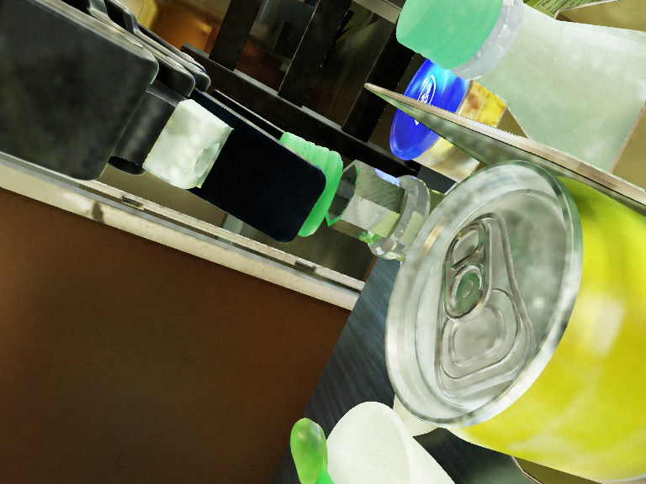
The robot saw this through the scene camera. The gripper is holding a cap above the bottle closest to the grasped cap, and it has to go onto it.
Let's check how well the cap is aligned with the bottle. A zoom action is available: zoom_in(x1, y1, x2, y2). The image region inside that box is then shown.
zoom_in(250, 100, 410, 260)
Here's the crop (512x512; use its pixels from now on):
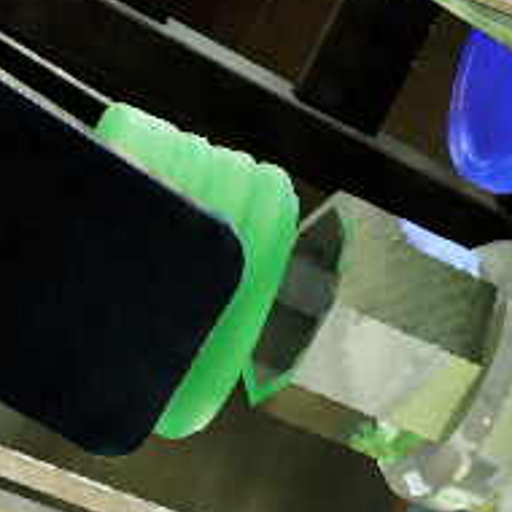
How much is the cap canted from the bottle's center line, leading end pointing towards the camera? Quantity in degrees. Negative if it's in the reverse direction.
6
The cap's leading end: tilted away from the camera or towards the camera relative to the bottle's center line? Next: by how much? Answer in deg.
6° towards
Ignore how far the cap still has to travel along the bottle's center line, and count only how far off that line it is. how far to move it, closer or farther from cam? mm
closer, 2.4 mm
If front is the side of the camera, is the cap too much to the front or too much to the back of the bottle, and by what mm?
Too much to the back, 2.4 mm.
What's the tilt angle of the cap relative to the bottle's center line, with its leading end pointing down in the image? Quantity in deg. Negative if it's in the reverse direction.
-1
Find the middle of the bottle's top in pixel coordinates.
(295, 298)
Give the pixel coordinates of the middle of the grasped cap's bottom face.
(243, 312)
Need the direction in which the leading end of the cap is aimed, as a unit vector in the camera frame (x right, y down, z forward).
[0.91, 0.36, 0.20]
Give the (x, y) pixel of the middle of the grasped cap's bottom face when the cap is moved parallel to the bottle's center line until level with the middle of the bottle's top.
(274, 325)
